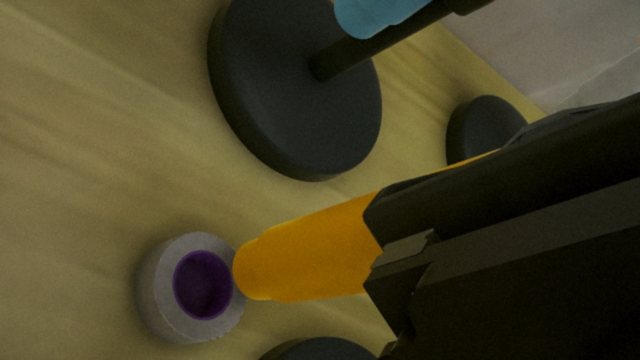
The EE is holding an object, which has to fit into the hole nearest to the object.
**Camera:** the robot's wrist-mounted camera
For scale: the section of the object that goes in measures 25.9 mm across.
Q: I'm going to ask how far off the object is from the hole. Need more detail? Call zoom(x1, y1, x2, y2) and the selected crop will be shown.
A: zoom(130, 10, 480, 360)
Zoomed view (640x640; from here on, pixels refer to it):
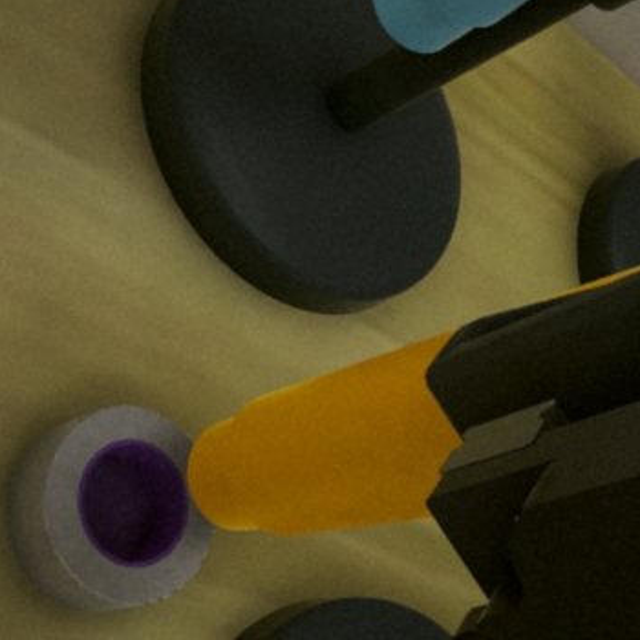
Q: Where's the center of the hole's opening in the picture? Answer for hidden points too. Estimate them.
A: x=134, y=502
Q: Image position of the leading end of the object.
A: x=231, y=476
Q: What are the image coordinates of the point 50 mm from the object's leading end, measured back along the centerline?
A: x=378, y=441
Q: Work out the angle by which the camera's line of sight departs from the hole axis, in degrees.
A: 33°
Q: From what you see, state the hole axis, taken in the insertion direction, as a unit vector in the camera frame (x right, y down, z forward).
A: [-0.66, 0.26, 0.70]
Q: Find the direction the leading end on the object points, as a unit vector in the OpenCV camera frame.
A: [-0.64, 0.24, 0.73]
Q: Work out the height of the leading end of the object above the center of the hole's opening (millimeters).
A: 16.7 mm
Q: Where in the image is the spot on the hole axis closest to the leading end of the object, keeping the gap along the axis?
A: x=176, y=491
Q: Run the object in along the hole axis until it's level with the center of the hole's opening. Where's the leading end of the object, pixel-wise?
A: x=189, y=487
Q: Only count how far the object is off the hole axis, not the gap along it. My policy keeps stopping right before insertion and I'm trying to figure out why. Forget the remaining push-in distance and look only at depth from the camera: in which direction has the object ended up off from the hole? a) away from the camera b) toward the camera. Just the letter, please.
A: a
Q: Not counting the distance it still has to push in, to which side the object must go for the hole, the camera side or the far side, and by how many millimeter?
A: To the camera side, 15.5 mm.
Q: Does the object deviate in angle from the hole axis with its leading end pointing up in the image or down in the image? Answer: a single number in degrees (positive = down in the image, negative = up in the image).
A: -1
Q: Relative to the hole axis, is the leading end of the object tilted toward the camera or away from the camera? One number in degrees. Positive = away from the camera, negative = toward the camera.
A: 2
